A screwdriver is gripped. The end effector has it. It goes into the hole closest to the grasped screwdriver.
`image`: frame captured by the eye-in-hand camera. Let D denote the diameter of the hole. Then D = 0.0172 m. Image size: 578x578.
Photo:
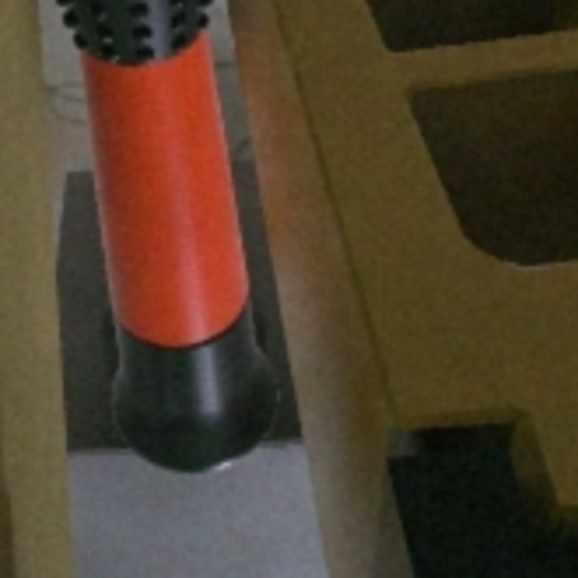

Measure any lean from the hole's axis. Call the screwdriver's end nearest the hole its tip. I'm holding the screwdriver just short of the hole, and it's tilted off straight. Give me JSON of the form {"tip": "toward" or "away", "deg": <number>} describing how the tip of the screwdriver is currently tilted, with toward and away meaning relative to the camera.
{"tip": "away", "deg": 3}

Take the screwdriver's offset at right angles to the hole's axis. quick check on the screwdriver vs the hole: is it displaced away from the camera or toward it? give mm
toward the camera, 9.6 mm

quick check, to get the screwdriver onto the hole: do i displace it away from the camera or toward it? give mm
away from the camera, 9.6 mm
